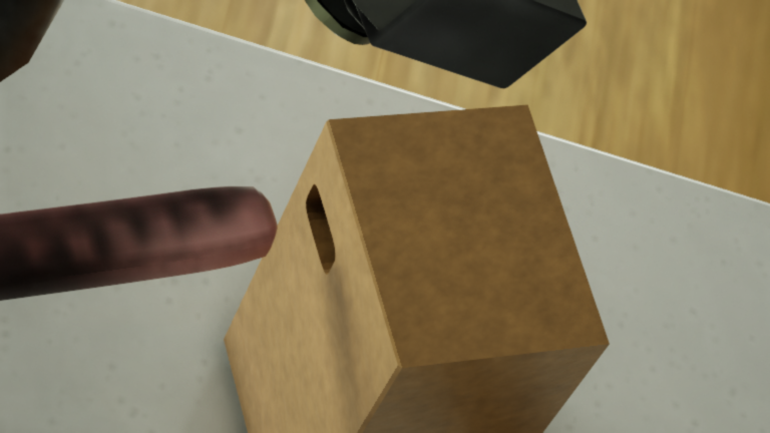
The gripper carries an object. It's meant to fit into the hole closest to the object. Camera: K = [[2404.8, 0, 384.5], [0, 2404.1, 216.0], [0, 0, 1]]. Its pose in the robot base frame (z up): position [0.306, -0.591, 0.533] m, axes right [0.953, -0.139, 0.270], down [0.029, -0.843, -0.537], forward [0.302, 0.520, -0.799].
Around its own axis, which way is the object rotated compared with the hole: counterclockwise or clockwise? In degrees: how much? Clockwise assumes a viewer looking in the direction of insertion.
0 degrees
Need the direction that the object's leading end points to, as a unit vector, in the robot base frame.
[0.98, 0.20, 0.03]
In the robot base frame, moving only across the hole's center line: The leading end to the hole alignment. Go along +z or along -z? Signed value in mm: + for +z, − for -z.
-3.7
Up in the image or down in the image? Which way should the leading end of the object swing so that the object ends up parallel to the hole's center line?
down
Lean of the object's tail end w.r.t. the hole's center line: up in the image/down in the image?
down
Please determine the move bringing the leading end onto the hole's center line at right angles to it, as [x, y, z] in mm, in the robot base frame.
[0.3, -1.9, -3.7]
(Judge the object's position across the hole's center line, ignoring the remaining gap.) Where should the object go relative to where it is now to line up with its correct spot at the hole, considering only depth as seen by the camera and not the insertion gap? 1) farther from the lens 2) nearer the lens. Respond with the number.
1
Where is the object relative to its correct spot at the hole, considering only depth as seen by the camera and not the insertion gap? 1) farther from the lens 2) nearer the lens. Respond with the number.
2
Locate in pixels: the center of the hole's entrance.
(320, 229)
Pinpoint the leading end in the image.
(270, 218)
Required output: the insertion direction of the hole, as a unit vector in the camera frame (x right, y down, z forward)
[0.93, -0.08, 0.37]
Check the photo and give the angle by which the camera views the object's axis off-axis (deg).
71
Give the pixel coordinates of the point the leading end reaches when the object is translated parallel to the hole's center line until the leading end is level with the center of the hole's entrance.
(322, 213)
